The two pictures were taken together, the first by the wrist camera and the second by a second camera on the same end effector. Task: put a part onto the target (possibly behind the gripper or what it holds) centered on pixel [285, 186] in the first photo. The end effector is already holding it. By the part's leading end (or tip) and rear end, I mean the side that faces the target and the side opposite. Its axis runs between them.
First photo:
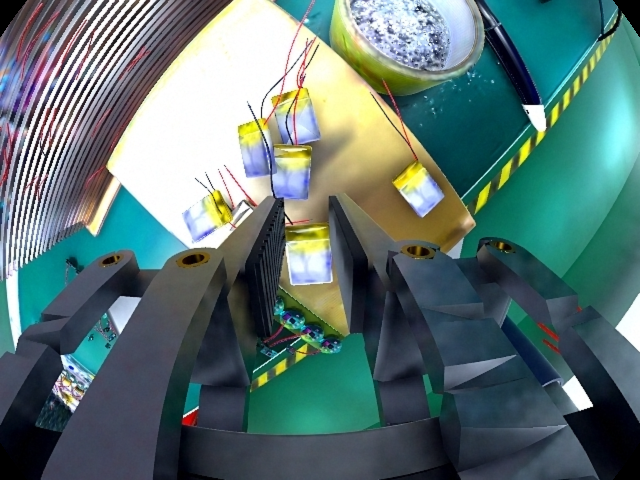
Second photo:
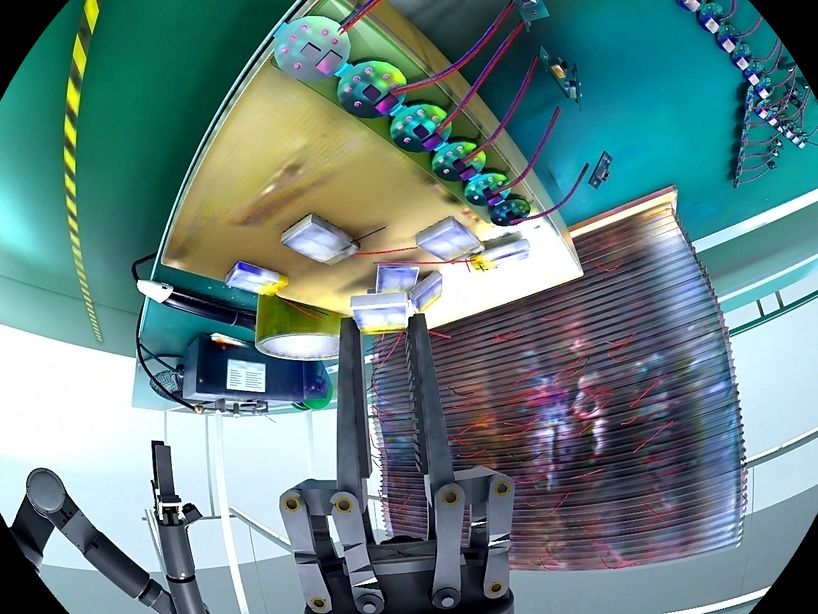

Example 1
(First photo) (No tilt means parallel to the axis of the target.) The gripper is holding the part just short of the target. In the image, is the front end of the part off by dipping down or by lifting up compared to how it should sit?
up

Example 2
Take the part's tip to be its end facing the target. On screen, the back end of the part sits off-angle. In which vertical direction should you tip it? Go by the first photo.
Up

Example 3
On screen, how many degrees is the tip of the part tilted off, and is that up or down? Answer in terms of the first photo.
3°, up
